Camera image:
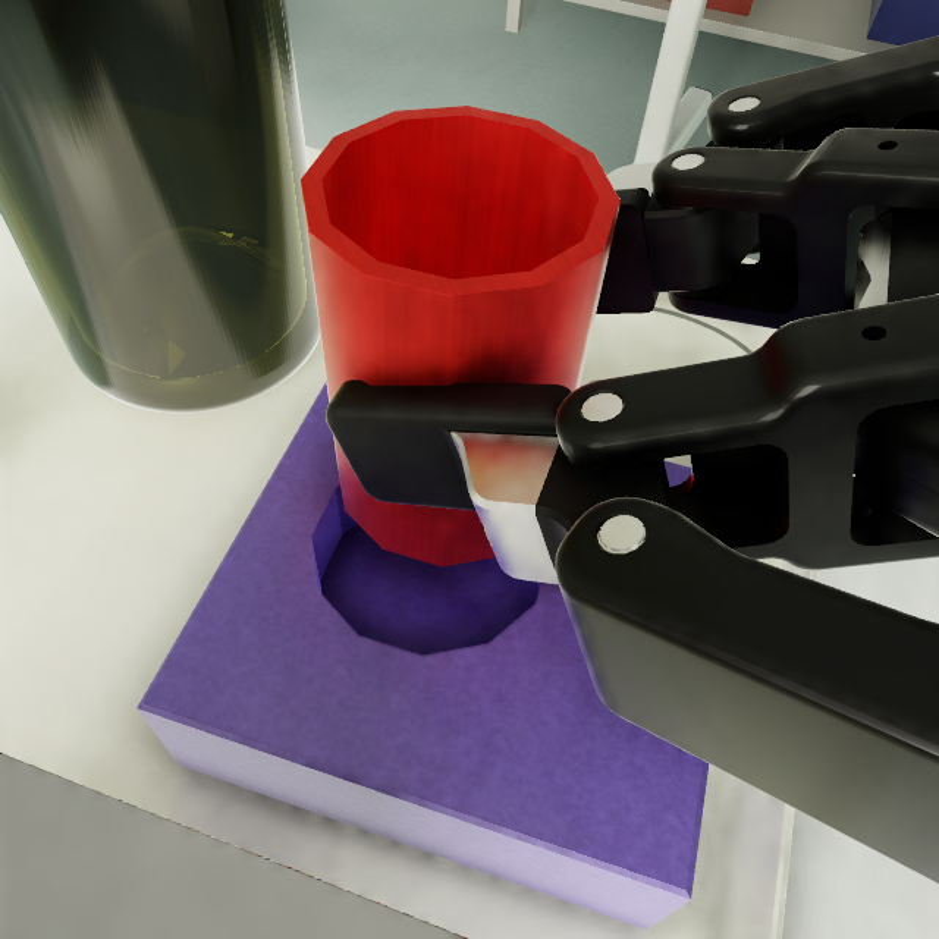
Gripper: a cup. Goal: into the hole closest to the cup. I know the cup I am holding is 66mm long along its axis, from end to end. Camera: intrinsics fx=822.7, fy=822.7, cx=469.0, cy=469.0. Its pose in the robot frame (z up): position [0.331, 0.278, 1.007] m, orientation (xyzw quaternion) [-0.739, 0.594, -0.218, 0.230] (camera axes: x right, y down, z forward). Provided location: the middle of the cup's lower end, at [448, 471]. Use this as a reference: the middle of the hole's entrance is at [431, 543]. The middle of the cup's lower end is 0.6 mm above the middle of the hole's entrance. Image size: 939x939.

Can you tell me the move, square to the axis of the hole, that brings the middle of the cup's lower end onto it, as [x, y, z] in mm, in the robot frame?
[-17.3, -0.4, 0.0]
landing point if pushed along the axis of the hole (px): [448, 473]

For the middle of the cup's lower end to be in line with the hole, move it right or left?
left

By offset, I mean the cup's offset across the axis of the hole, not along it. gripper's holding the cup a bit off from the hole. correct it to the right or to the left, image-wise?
to the left

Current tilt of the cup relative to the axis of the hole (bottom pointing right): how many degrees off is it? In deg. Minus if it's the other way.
+0.2

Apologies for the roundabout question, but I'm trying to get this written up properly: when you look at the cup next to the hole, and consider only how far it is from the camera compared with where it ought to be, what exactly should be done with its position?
Move it closer to the camera
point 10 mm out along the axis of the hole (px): [432, 514]

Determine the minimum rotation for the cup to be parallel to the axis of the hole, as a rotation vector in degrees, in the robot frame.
[0, -1, 0]
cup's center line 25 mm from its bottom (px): [452, 387]
